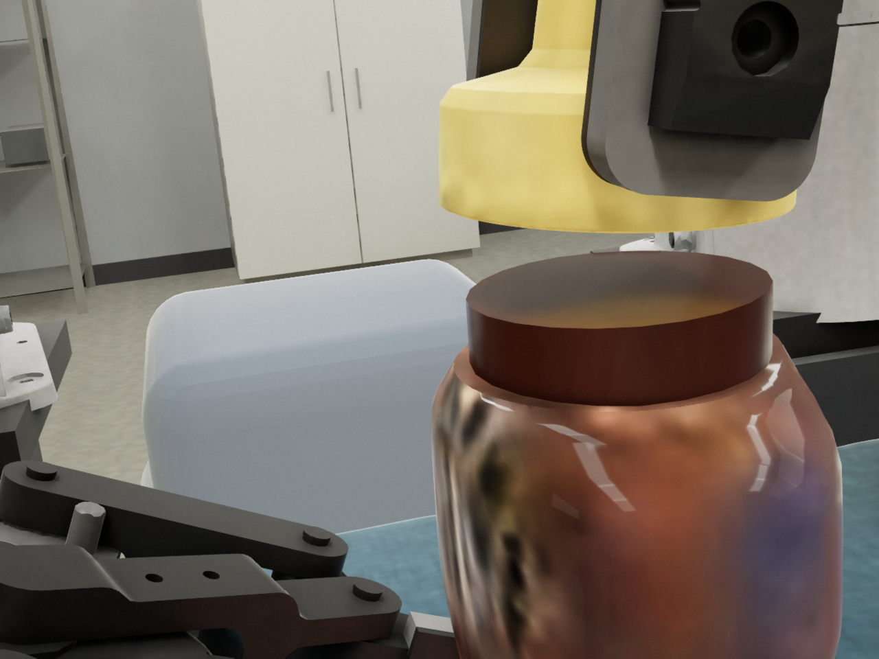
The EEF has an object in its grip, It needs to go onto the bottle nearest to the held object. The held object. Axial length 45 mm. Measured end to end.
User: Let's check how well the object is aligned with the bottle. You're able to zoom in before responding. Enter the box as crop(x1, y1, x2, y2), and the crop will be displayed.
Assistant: crop(379, 30, 879, 530)
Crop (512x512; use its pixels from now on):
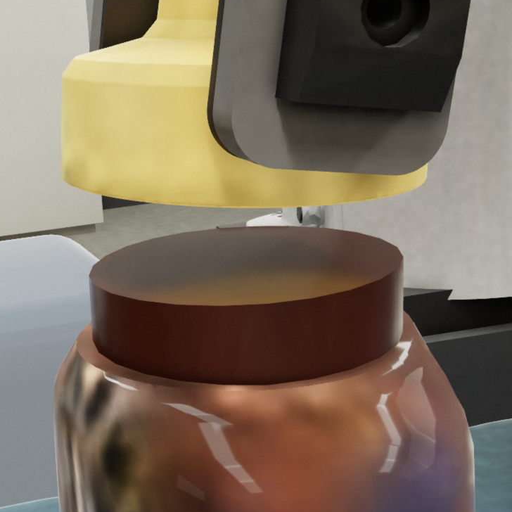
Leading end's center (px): x=239, y=179
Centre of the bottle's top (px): x=241, y=259
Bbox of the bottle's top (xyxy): [90, 225, 401, 301]
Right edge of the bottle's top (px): x=400, y=250
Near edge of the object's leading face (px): x=241, y=213
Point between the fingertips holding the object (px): x=237, y=89
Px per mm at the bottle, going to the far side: 2.0
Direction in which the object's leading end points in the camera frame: [0.04, 0.96, 0.27]
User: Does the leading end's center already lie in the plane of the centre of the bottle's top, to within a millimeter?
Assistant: No
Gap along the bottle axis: 10 mm
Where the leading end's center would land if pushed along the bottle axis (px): x=243, y=258
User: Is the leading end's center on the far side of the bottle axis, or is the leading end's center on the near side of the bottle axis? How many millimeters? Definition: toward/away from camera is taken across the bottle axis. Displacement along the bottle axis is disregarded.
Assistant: 0 mm
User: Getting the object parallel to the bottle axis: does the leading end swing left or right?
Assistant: Right
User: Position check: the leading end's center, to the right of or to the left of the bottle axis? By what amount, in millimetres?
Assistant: 0 mm
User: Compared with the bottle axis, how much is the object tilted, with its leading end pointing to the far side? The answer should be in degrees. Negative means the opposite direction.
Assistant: -0.4
